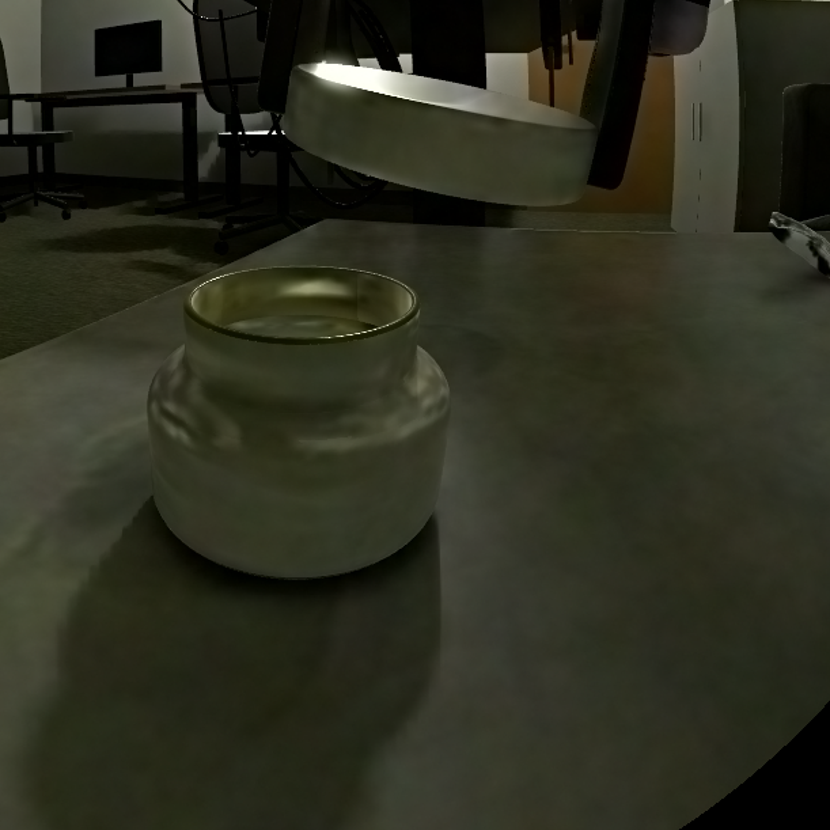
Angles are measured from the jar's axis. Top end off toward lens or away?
toward
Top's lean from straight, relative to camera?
8° toward the camera.
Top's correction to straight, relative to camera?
8° away from the camera.
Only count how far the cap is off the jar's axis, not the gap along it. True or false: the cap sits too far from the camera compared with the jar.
False
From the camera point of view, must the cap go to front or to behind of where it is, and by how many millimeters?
To behind, 18.9 mm
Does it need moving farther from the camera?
Yes.
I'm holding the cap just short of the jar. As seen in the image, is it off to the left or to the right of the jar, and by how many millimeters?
To the right, 29.7 mm
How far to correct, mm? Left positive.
29.7 mm
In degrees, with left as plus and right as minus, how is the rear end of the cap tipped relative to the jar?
-11°
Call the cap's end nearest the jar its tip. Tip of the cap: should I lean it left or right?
Right.
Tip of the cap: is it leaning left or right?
Left.
